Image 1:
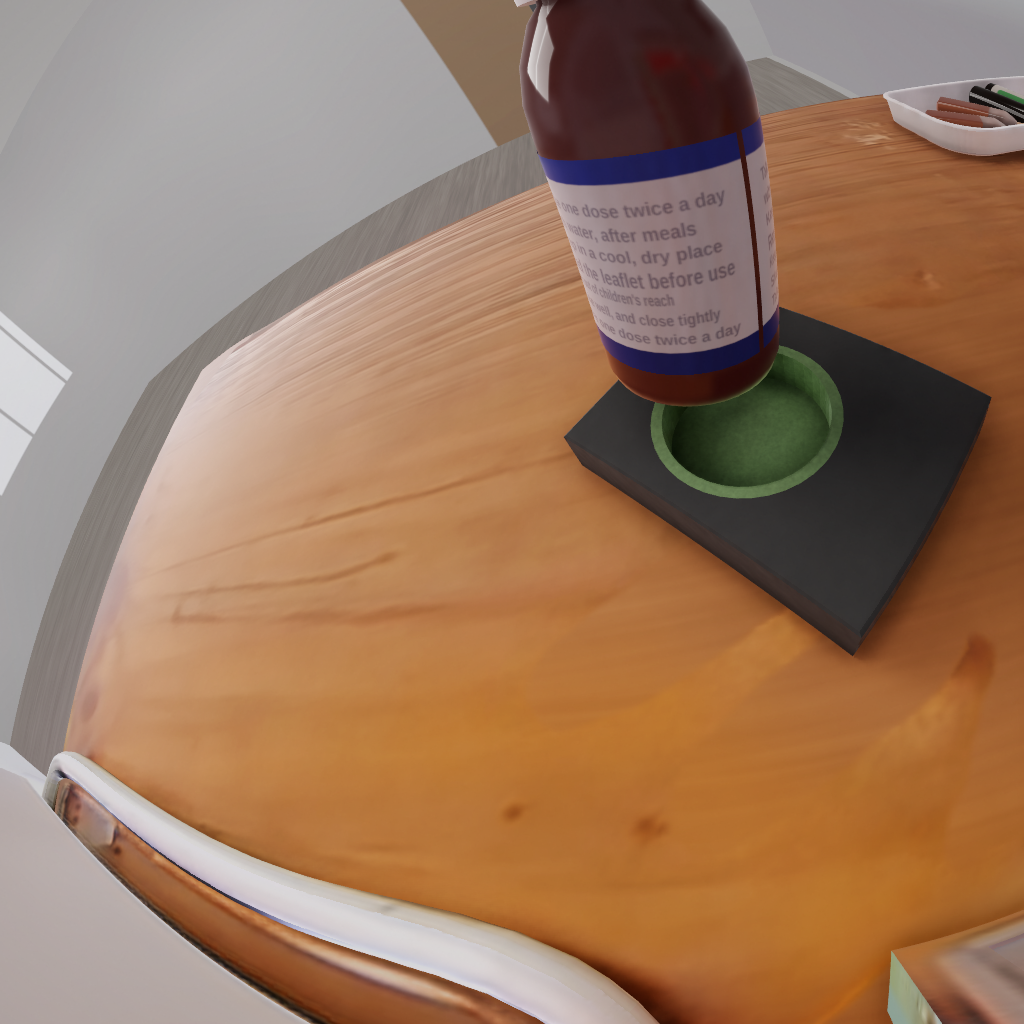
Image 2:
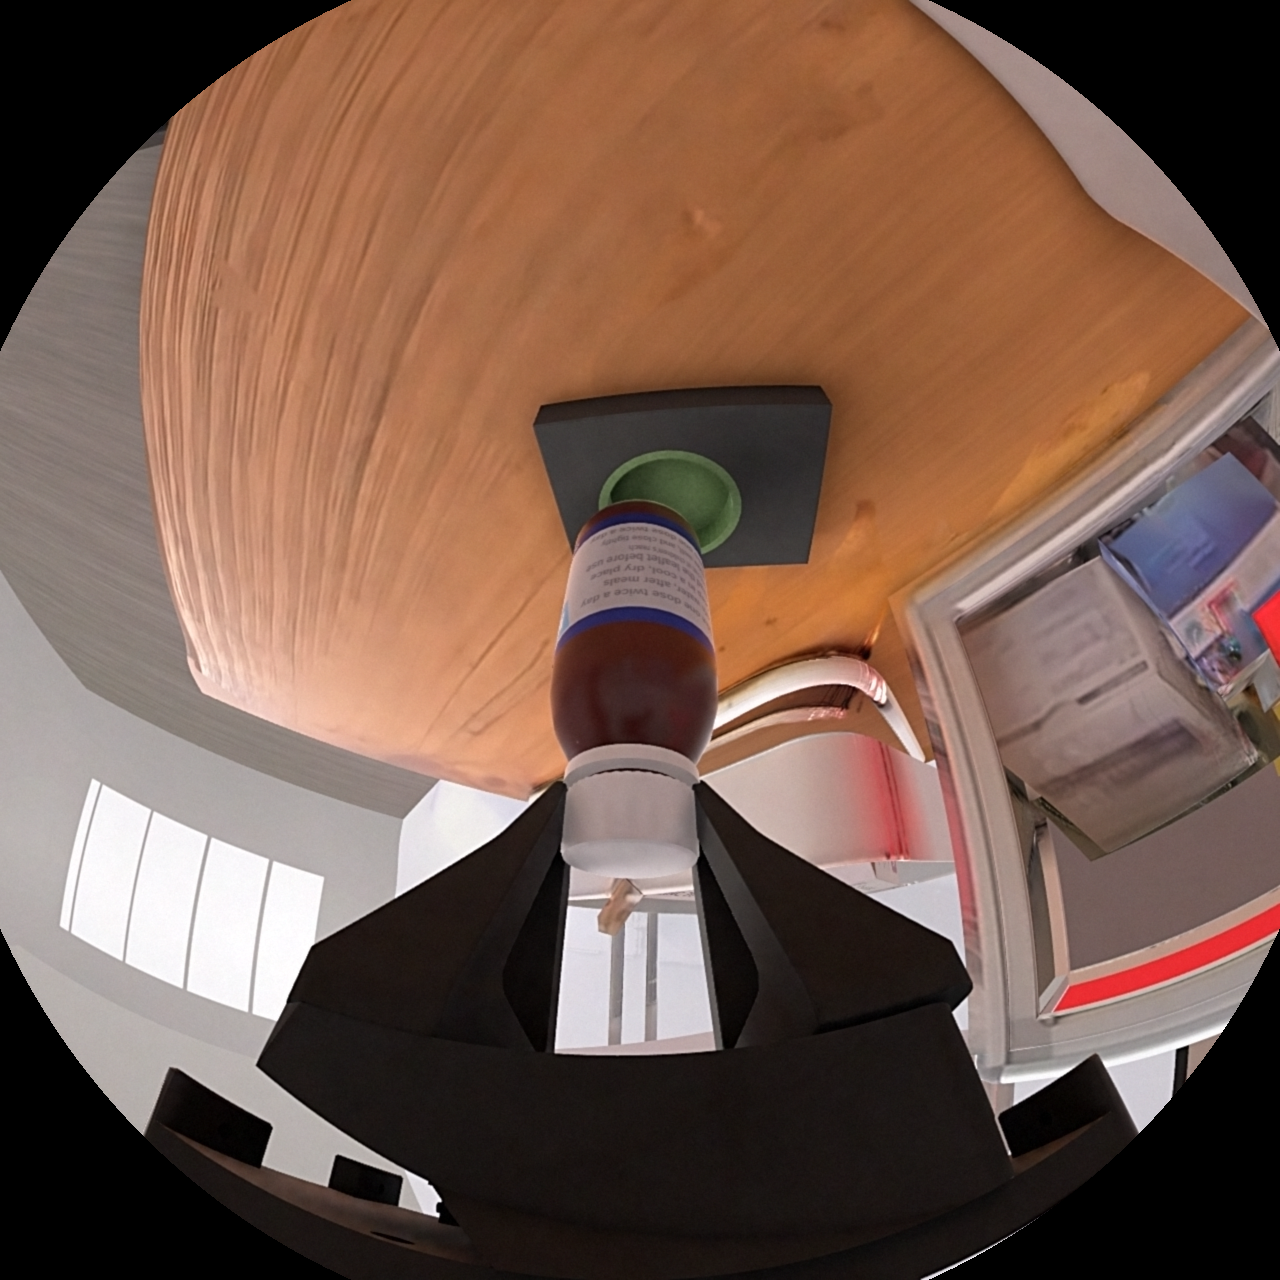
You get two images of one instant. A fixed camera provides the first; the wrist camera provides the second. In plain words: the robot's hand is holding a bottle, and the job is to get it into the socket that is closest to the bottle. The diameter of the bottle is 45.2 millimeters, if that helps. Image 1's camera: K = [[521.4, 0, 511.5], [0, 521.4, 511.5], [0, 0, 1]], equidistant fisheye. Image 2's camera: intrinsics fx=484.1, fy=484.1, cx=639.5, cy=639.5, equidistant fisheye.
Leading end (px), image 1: (693, 353)
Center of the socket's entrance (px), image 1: (745, 411)
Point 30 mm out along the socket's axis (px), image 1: (727, 330)
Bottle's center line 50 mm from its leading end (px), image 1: (658, 171)
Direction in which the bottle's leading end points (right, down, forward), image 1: [0.34, 0.57, 0.74]
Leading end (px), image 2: (638, 548)
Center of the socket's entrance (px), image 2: (670, 510)
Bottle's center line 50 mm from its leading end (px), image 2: (635, 650)
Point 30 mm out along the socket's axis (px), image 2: (671, 565)
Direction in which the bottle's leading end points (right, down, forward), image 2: [0.01, -0.72, 0.69]
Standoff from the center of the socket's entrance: 18.3 mm
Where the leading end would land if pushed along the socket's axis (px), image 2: (639, 516)
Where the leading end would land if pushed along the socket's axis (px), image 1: (707, 399)
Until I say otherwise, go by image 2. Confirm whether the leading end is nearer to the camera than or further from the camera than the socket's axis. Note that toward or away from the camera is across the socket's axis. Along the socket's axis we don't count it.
Further
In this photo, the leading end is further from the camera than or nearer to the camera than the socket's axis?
Further
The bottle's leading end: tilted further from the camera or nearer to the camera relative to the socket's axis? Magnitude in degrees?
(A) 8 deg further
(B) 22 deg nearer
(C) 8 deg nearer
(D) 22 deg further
A
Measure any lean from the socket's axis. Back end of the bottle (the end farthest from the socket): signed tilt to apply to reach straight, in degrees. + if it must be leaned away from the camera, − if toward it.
8°
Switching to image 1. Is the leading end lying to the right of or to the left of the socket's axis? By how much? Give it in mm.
Left, 9.7 mm
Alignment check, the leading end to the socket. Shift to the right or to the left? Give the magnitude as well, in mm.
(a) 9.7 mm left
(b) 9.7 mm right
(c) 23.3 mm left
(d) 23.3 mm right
b
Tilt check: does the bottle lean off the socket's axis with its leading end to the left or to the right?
Left
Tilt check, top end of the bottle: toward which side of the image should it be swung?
Left
